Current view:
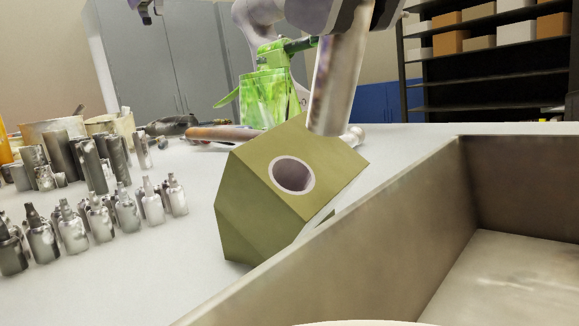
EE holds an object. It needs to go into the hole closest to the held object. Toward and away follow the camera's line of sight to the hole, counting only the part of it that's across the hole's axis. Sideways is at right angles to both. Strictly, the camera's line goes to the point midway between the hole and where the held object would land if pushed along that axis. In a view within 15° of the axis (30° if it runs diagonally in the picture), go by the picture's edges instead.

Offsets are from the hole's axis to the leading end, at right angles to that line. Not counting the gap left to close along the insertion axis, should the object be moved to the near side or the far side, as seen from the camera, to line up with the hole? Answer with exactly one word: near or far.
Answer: near
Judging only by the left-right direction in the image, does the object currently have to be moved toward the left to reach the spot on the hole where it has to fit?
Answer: Yes
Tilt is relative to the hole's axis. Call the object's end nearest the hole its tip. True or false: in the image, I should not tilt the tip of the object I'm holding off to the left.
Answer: False
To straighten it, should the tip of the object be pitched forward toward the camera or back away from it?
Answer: The tip should be pitched back away from the camera.
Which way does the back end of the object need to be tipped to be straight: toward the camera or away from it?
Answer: The back end needs to be tipped toward the camera.
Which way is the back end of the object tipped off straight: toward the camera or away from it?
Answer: The back end is tipped away from the camera.
